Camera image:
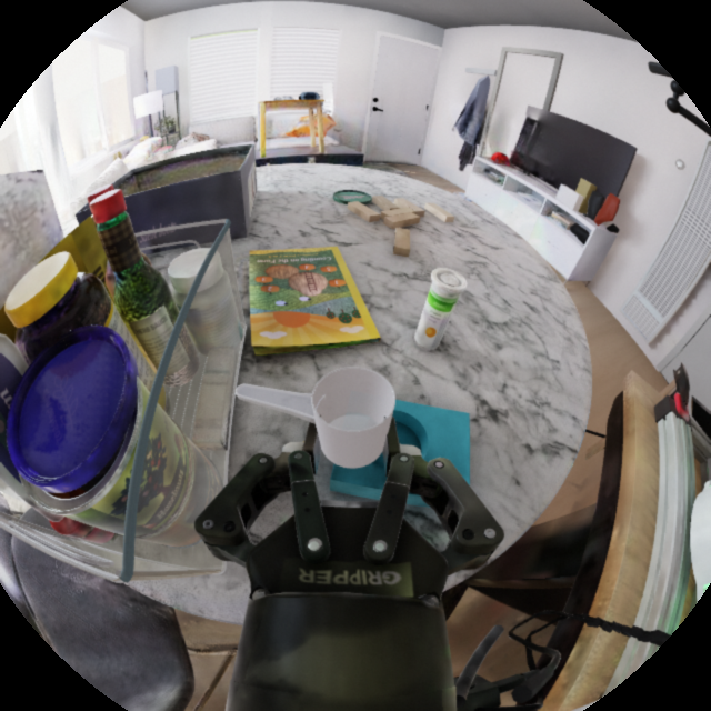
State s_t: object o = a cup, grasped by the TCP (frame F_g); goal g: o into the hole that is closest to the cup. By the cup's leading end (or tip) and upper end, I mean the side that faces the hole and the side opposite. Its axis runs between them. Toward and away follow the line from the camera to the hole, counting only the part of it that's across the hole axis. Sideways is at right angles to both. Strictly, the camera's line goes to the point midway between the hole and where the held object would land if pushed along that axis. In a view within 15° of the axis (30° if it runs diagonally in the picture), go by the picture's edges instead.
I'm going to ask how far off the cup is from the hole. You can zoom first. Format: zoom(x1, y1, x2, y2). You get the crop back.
zoom(230, 290, 510, 570)
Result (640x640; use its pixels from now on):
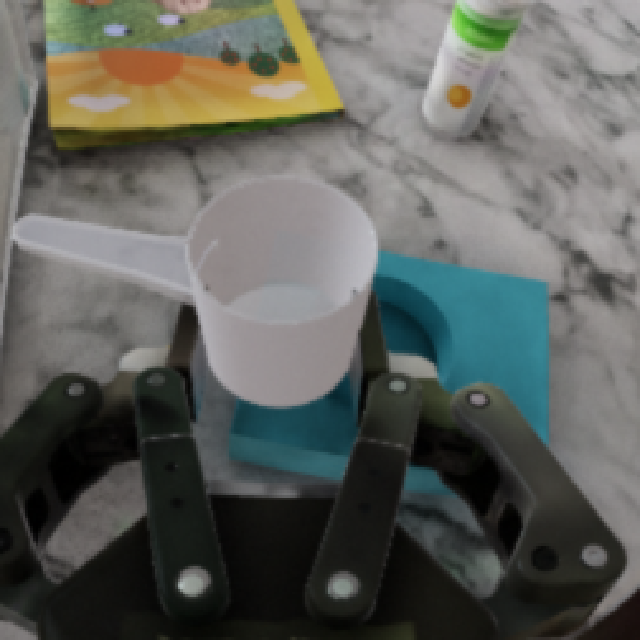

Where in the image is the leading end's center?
(279, 342)

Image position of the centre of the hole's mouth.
(378, 342)

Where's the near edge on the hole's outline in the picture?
(354, 412)

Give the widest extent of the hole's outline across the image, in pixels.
155 px

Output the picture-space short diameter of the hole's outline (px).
139 px

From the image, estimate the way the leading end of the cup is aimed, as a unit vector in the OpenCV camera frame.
[-0.02, 0.73, 0.69]

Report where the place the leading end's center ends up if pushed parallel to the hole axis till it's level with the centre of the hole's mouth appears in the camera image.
(278, 350)

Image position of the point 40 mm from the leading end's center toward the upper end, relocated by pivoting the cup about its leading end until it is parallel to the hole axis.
(293, 279)

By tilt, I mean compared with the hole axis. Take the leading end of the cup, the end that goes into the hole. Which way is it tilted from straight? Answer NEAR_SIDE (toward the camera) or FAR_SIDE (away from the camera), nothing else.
NEAR_SIDE

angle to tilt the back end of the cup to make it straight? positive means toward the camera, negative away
+5°

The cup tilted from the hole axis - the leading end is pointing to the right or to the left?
right

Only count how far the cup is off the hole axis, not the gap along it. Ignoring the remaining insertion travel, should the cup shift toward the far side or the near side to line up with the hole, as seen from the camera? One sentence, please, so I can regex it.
It should shift toward the far side.

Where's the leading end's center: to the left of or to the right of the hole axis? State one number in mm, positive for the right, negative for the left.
-28
